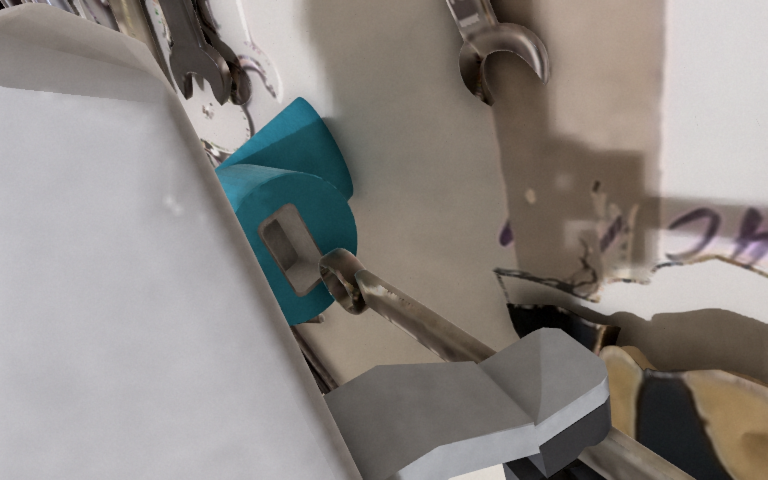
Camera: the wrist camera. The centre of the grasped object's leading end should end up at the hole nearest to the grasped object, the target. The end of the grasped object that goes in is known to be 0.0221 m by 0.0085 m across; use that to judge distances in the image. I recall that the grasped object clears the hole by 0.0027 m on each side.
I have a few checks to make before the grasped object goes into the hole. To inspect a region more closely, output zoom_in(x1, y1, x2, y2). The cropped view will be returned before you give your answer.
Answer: zoom_in(230, 150, 520, 440)
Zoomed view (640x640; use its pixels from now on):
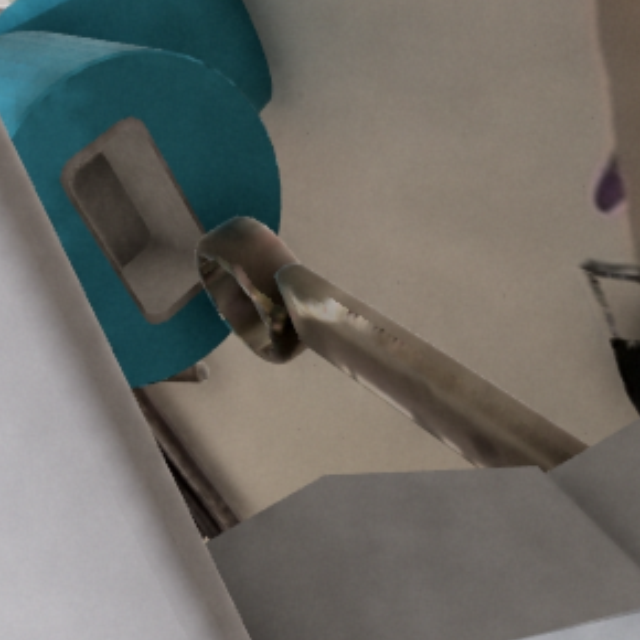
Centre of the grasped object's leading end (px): [220, 266]
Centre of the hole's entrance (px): [144, 222]
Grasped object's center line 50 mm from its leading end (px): [427, 399]
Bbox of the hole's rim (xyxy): [61, 119, 219, 322]
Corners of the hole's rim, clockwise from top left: [61, 177], [136, 119], [219, 264], [152, 322]
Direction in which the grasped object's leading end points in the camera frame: [-0.58, -0.28, 0.77]
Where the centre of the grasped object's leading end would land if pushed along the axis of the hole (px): [211, 263]
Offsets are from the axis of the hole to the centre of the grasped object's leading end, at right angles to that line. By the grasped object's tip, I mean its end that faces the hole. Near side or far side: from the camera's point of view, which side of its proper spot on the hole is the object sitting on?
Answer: Far side
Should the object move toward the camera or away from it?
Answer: toward
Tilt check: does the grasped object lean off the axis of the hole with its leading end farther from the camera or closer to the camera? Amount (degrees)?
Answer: 0 degrees
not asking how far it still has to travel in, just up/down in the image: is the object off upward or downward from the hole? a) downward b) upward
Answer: a
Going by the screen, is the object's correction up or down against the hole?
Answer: The correction is up on the screen.
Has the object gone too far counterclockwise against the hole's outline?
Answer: No
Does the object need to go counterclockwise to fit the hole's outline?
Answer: Yes
